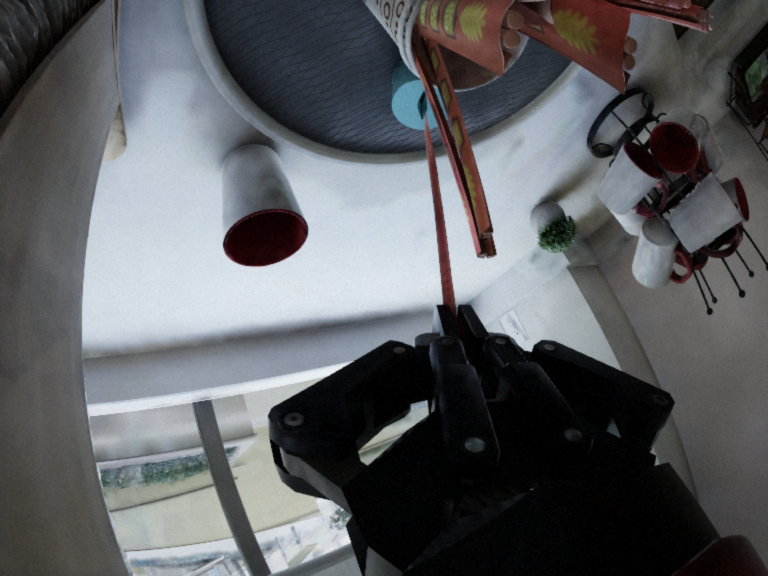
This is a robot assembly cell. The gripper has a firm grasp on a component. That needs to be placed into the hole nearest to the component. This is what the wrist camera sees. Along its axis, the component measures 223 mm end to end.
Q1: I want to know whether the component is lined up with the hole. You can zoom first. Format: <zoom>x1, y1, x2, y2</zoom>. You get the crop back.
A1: <zoom>360, 70, 490, 200</zoom>
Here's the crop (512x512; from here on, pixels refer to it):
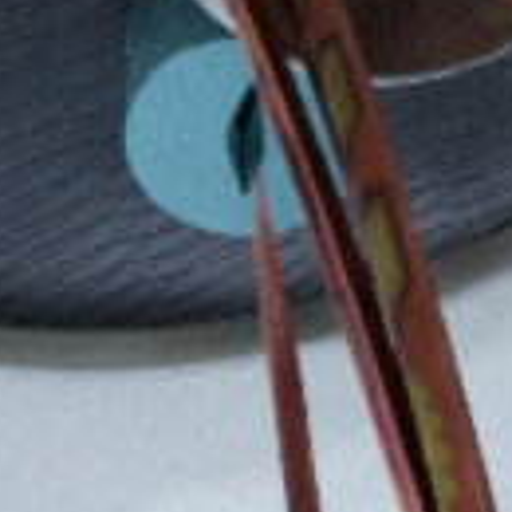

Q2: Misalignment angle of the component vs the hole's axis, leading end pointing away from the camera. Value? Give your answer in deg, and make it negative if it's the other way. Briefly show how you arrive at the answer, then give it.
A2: If it were straight, the component would be seen about 33° from end-on
It's seen about 30° from end-on
Its tail end leans 33 - 30 = 3° closer to the camera, so its leading end points farther from the camera
Answer: 3

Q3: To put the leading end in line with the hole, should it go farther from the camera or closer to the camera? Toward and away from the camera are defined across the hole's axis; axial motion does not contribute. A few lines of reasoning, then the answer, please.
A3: Leading end at [255, 212], hole at [245, 140]
Gap along the axis ≈ 7.2 mm
Pushed straight in, it lands at [254, 196]
Its miss has a component of 56.4 px farther from the camera
Scale that way ≈ 3.62 px/mm
Offset = 56.4 / 3.62 = 15.6 mm
Answer: Closer
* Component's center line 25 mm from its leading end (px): [265, 268]
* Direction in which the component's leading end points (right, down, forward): [0.01, -0.84, 0.55]
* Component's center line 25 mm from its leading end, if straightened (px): [259, 274]
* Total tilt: 4°
